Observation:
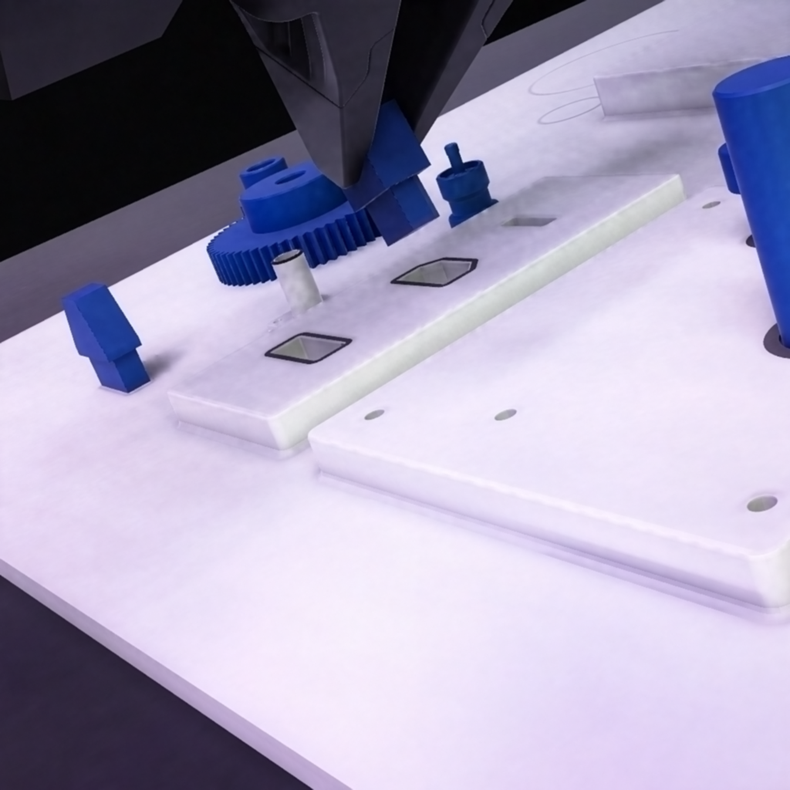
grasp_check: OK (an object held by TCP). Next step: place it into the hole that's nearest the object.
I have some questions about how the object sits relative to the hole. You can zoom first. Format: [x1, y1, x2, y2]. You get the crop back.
[300, 90, 520, 310]
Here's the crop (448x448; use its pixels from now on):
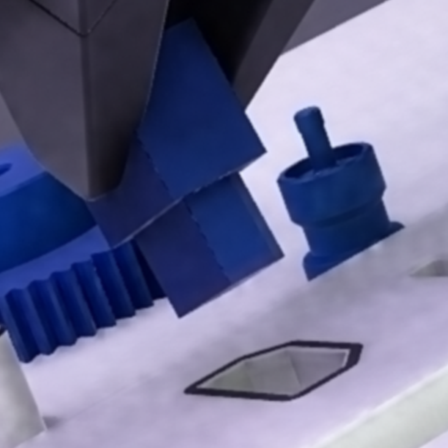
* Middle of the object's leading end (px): (234, 286)
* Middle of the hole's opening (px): (281, 369)
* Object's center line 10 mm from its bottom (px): (188, 204)
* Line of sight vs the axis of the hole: 74°
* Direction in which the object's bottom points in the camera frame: [0.49, 0.87, 0.07]
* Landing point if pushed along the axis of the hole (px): (272, 387)
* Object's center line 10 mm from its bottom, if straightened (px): (202, 199)
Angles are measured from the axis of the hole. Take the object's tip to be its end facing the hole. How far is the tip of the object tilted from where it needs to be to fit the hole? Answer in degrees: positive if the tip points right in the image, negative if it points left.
+9°
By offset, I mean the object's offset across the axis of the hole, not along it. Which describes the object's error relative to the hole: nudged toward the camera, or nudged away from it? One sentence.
It's nudged toward the camera.
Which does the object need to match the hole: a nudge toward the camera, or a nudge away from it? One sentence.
It needs a nudge away from the camera.
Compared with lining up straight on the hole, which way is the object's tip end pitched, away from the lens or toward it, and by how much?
Toward the lens, 15°
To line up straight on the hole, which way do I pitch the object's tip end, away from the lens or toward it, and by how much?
Away from the lens, 15°
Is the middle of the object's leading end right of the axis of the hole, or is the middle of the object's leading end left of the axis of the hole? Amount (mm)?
1.7 mm left
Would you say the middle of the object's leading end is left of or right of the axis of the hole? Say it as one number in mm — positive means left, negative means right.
1.7
